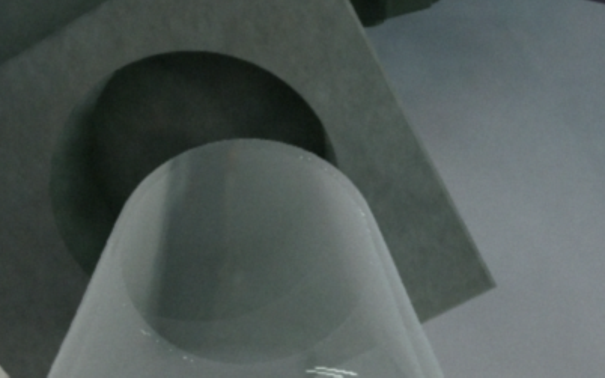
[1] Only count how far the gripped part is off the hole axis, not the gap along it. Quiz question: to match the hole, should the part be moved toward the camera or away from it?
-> Toward it
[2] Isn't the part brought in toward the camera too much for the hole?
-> No
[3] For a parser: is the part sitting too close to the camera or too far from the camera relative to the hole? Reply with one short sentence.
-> It is too far from the camera.
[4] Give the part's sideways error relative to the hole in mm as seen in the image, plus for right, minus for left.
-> +15.1 mm
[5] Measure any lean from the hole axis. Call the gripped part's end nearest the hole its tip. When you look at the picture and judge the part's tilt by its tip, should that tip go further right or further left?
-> The tip should go further right.
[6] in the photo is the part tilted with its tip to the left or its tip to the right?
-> left
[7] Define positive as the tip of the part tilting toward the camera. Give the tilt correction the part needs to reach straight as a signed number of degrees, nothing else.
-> -4
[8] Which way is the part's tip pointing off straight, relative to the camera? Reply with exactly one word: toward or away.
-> toward
